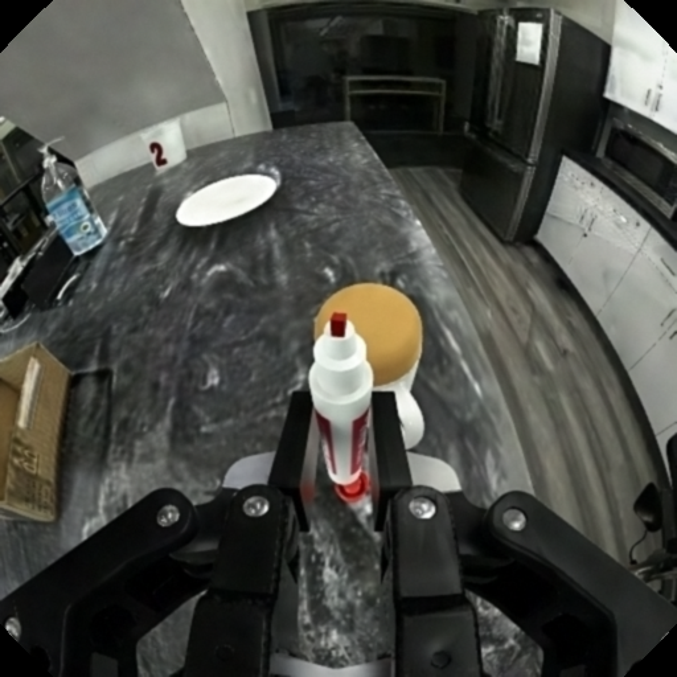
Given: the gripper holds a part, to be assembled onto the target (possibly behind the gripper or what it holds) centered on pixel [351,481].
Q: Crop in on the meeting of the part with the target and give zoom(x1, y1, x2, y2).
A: zoom(280, 410, 420, 550)
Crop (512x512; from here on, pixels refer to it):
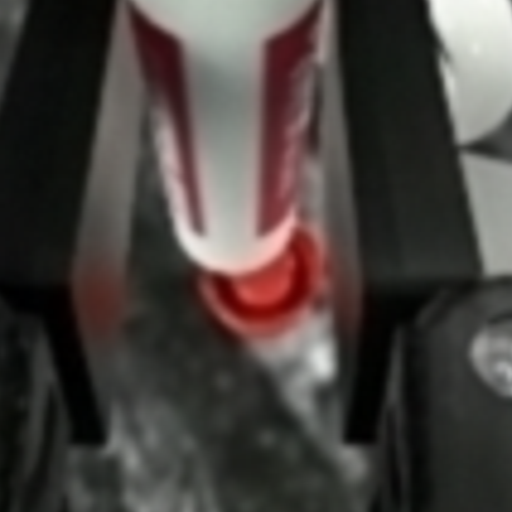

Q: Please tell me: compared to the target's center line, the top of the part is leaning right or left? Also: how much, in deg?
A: 2° right

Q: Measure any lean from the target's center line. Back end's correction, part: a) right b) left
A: b

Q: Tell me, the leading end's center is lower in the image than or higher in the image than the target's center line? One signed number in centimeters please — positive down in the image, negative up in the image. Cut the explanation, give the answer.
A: -0.6

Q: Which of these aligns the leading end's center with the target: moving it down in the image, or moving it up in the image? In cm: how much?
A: 0.6 cm down

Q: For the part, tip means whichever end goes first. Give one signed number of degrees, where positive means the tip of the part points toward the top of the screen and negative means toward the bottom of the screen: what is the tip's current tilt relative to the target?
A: -3

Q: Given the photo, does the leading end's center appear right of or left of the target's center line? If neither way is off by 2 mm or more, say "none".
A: left

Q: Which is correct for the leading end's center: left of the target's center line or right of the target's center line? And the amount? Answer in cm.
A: 0.4 cm left

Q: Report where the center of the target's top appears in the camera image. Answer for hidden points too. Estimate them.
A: (259, 262)

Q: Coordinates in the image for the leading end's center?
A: (233, 218)

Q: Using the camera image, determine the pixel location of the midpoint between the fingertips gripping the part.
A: (227, 19)

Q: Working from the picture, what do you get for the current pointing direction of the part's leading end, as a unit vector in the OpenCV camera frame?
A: [0.03, 0.64, 0.77]

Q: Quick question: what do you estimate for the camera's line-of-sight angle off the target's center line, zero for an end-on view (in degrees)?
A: 10

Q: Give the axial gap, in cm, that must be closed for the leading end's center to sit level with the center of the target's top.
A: Unclear when looking along the axis: about 0 to 1.2 cm. A look from the side would settle it.

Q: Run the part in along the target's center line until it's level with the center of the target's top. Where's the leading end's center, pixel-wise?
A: (234, 221)
